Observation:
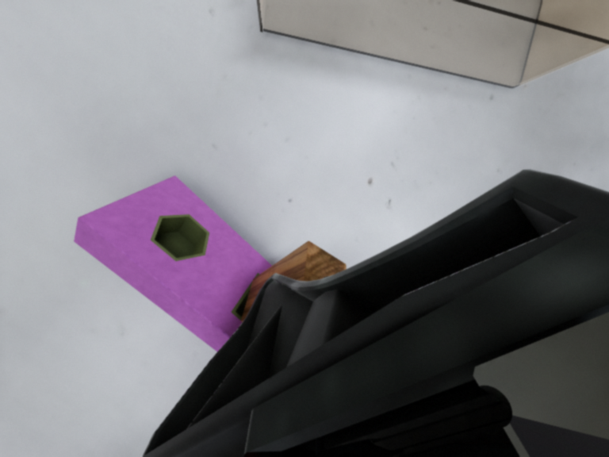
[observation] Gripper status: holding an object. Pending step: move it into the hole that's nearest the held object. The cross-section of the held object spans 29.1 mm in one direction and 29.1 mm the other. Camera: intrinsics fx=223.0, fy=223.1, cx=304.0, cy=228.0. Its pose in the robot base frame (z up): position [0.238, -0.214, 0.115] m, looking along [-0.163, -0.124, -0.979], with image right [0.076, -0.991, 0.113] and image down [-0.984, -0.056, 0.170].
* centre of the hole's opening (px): [264, 307]
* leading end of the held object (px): [266, 306]
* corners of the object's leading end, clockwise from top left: [252, 278], [286, 294], [279, 336], [240, 321]
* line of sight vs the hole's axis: 37°
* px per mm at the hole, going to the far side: 1.2
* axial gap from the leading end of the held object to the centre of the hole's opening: 1.4 mm
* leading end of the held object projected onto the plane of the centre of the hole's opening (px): [264, 307]

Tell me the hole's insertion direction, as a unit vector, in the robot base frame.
[-0.63, 0.56, -0.54]

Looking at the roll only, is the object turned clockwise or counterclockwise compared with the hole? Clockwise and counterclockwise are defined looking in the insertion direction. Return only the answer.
counterclockwise

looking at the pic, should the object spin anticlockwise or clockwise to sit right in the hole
clockwise

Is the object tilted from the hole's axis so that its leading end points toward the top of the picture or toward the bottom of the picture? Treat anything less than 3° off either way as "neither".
neither

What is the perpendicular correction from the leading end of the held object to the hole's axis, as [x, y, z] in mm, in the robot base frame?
[0.0, 0.0, 0.0]

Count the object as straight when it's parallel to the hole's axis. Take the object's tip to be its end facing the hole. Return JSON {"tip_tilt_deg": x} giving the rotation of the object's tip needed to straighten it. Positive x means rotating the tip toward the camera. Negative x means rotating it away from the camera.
{"tip_tilt_deg": 3}

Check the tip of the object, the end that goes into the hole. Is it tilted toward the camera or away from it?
Away from it
